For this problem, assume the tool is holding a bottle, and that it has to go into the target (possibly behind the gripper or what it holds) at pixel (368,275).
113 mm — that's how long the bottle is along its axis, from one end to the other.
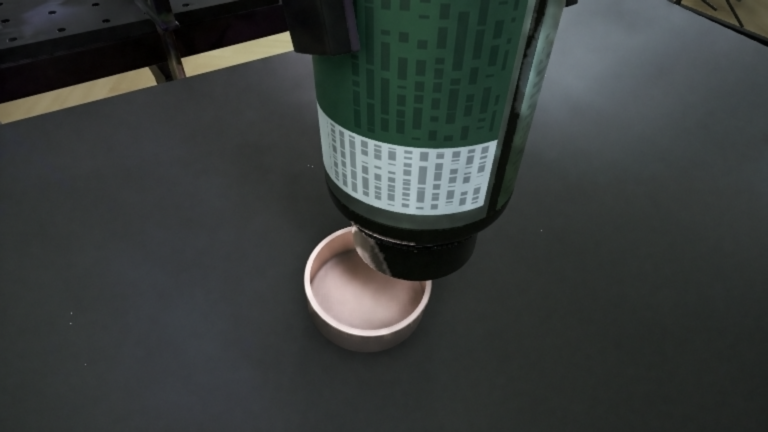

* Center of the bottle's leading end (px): (413, 233)
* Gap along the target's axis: 21.4 mm
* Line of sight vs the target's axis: 31°
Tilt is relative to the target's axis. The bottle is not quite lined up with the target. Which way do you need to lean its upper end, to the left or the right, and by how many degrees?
To the right, 5°
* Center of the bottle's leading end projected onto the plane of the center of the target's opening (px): (407, 263)
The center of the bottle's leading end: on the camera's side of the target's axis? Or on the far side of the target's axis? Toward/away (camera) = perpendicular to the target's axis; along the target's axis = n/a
Far side
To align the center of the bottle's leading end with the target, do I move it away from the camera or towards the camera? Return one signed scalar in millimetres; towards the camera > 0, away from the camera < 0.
8.8
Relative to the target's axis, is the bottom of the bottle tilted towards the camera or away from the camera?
Towards
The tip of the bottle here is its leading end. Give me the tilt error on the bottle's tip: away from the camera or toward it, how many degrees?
Toward the camera, 8°
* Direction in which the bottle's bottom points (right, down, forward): [-0.01, 0.74, 0.67]
